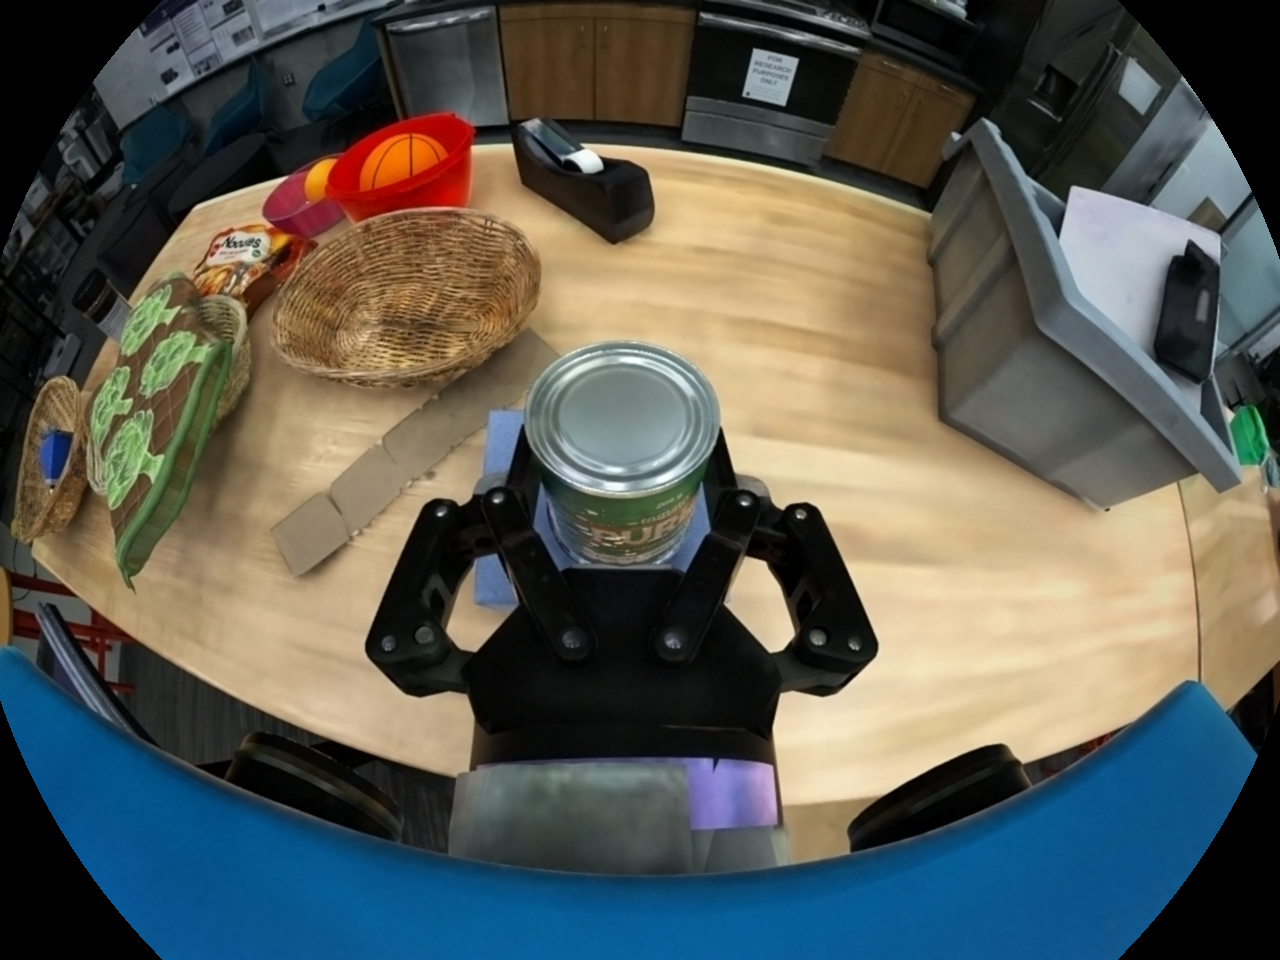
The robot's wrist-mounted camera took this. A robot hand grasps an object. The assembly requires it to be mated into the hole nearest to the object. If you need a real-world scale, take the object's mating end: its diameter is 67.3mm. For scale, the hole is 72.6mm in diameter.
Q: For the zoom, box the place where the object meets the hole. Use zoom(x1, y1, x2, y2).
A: zoom(490, 340, 770, 620)
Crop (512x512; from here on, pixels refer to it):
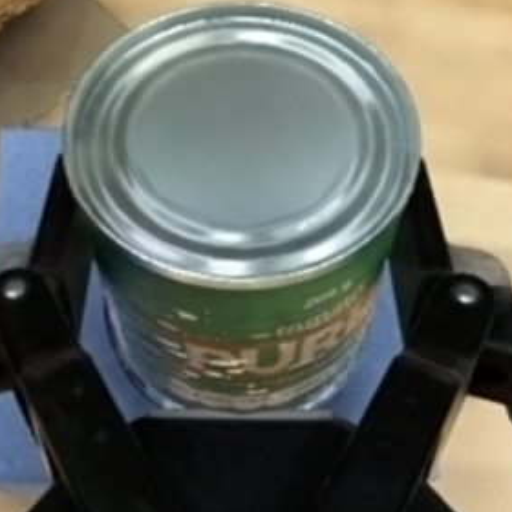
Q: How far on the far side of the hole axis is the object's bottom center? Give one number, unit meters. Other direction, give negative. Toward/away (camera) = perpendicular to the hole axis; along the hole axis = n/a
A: -0.005
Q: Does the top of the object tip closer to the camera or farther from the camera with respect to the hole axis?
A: farther
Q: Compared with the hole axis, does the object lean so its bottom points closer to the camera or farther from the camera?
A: closer
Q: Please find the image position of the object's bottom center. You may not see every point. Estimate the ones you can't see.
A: [240, 308]
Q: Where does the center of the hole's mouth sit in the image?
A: [237, 298]
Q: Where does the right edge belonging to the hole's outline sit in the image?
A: [371, 304]
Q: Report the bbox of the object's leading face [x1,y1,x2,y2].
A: [111, 202, 368, 430]
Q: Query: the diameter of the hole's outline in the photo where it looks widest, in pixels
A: 267 px
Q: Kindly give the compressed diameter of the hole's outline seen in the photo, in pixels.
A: 253 px
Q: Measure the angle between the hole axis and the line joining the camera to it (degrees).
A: 18°
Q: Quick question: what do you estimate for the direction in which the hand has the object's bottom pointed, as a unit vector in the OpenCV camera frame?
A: [-0.04, 0.51, 0.86]
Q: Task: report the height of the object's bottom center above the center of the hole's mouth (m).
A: 0.007 m
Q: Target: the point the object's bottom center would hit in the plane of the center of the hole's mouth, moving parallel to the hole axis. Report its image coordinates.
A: [239, 315]
